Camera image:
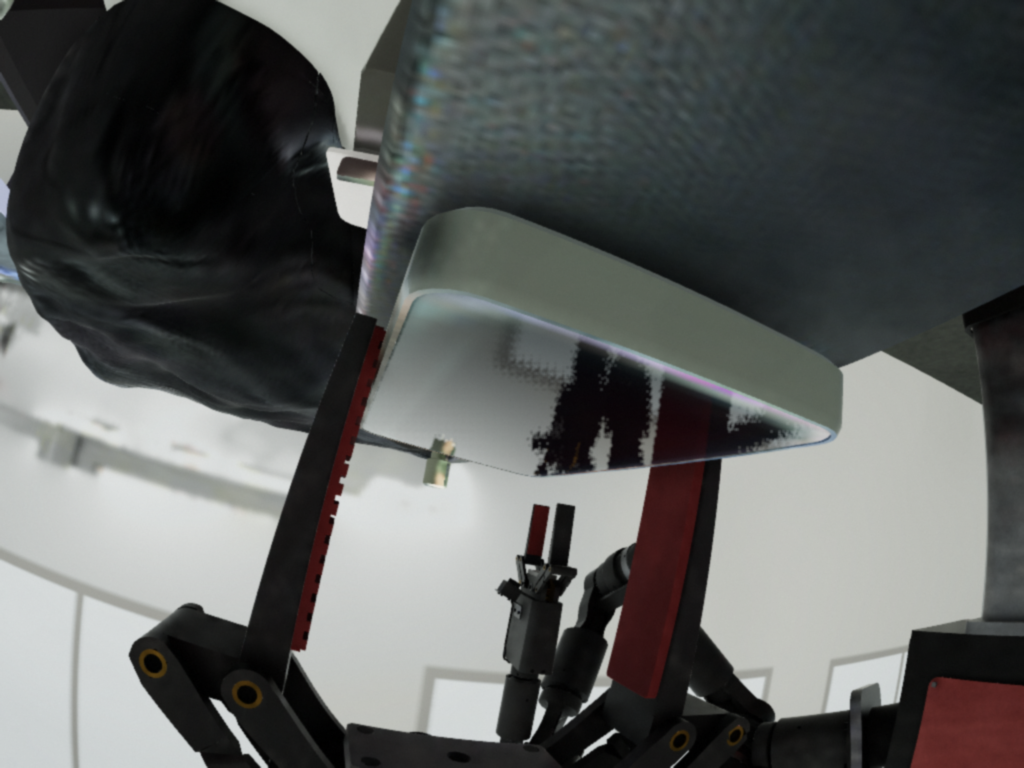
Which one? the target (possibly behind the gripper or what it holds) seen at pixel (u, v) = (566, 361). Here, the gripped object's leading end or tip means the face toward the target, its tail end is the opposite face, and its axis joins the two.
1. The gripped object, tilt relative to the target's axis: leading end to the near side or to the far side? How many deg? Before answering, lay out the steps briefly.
If it were straight, the gripped object would be seen about 74° from end-on
It's seen about 74° from end-on
Its tail end leans 74 - 74 = 0°
=> 0°

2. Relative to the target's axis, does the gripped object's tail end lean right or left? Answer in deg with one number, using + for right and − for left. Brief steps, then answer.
Leading end at [520, 389]
10 mm back along its center line: [512, 423]
If it were straight, that would be at [514, 423]
The difference has a component of 2.5 px left
At about 3.62 px/mm, that's 2.5 / 3.62 = 0.7 mm
Its tail end leans asin(0.7 / 10) = 4° that way, so its leading end points right
=> -4

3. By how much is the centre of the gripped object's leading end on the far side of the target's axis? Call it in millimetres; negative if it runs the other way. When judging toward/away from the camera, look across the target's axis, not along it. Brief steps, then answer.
Leading end at [520, 389], target at [566, 361]
Gap along the axis ≈ 10.2 mm
Pushed straight on, it lands at [525, 355]
Its miss has a component of 0.3 px to the near side
Scale that way ≈ 1.19 px/mm
Offset = 0.3 / 1.19 = 0.3 mm
=> -0.3

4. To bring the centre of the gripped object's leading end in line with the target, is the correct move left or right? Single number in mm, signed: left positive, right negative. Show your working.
Leading end at [520, 389], target at [566, 361]
Gap along the axis ≈ 10.2 mm
Pushed straight on, it lands at [525, 355]
Its miss has a component of 42.2 px left
Scale that way ≈ 3.48 px/mm
Offset = 42.2 / 3.48 = 12.1 mm
=> -12.1

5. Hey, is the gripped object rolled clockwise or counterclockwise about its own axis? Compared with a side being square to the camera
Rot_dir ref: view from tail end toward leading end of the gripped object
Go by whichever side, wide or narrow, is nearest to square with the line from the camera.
clockwise

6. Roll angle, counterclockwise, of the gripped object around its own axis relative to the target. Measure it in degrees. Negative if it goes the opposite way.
-1

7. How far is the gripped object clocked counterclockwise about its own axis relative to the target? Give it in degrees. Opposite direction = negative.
-1
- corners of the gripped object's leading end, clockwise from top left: [447, 183], [855, 367], [540, 448], [367, 398]
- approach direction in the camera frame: [0.15, -0.95, 0.29]
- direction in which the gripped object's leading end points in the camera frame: [0.22, -0.94, 0.27]
